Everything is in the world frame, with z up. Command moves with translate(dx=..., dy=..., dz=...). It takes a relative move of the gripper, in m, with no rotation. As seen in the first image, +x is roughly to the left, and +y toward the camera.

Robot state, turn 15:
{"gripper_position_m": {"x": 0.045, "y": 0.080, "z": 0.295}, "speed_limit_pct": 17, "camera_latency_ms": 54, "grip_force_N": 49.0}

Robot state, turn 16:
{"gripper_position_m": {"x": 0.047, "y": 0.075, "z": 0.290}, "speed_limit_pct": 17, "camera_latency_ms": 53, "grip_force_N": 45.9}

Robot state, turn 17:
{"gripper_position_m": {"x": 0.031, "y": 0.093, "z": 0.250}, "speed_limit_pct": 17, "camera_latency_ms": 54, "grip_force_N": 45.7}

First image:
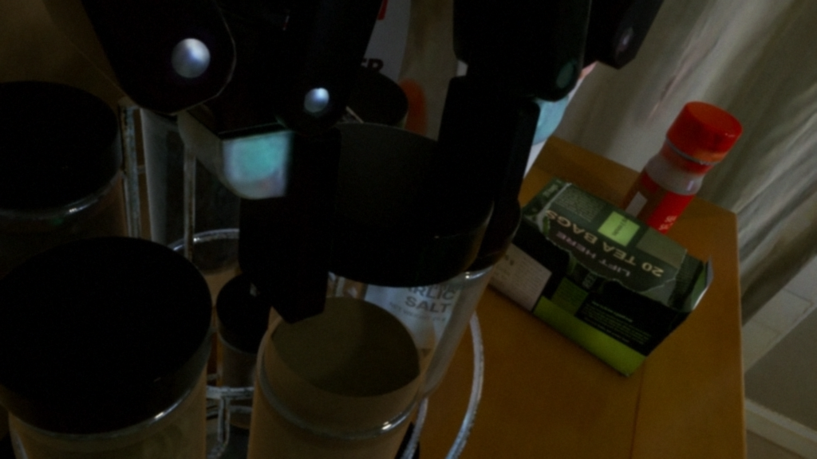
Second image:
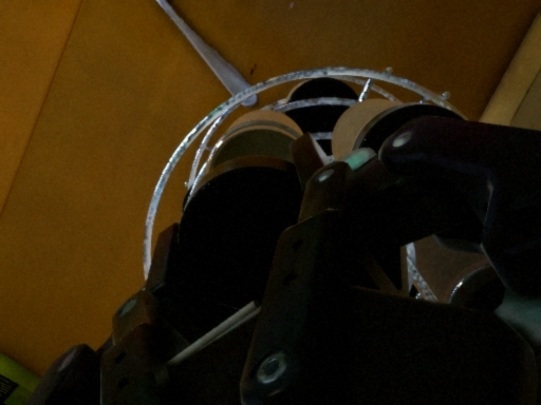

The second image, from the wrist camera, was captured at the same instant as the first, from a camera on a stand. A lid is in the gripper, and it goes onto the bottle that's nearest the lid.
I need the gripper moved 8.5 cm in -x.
translate(dx=-0.085, dy=0.000, dz=0.000)

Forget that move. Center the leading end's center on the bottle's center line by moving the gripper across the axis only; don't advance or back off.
translate(dx=0.000, dy=0.008, dz=0.000)

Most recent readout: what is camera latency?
54 ms
